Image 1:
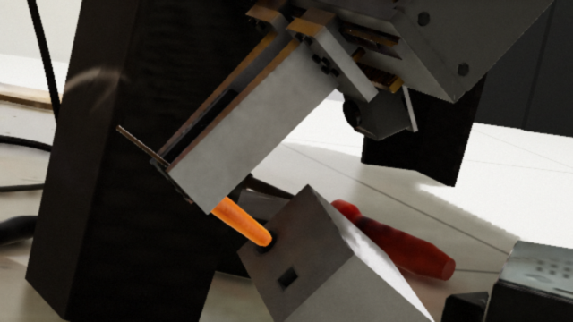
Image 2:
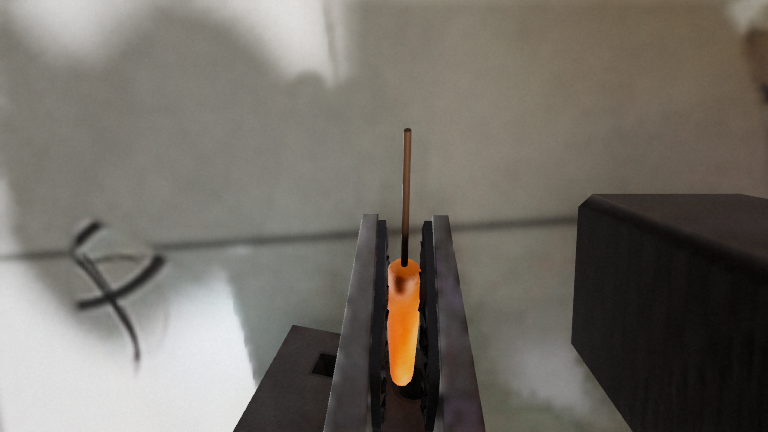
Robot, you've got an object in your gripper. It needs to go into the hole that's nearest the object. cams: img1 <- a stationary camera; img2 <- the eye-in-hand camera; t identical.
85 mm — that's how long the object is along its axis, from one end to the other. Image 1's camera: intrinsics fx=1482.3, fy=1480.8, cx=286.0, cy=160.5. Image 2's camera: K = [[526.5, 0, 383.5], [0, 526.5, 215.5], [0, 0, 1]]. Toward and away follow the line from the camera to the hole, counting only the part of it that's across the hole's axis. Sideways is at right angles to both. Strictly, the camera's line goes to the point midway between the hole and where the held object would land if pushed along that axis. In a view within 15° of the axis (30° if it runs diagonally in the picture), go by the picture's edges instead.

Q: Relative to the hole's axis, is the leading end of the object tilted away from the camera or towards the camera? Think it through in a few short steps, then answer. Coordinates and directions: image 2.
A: If it were straight, the object would be seen about 36° from end-on
It's seen about 38° from end-on
Its tail end leans 38 - 36 = 2° away from the camera, so its leading end points towards the camera
=> towards
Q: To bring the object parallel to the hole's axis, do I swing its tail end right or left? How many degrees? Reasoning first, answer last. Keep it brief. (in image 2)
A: Leading end at (401, 379)
50 mm back along its center line: (404, 254)
If it were straight, that would be at (390, 258)
The difference has a component of 14.7 px right
At about 3.91 px/mm, that's 14.7 / 3.91 = 3.8 mm
Its tail end leans asin(3.8 / 50) = 4° that way, so its leading end points left
=> left, 4°
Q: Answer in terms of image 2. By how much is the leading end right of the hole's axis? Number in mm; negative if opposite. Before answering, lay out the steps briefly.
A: Leading end at (401, 379), hole at (414, 383)
Gap along the axis ≈ 2.5 mm
Pushed straight in, it lands at (402, 384)
Its miss has a component of 12.7 px left
Scale that way ≈ 3.18 px/mm
Offset = 12.7 / 3.18 = 4.0 mm
=> -4.0
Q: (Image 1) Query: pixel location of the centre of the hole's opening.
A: (266, 242)
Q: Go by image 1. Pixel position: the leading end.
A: (267, 241)
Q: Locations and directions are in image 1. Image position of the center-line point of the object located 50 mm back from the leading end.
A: (181, 175)
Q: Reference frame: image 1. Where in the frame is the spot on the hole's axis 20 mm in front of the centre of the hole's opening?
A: (235, 216)
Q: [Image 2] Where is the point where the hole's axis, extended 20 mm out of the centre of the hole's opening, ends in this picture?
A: (411, 341)
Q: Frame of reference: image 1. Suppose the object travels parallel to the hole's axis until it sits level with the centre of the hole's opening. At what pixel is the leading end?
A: (271, 244)
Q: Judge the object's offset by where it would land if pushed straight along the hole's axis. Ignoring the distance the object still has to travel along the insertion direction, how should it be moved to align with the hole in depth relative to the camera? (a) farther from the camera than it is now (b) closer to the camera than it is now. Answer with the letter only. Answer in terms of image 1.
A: a
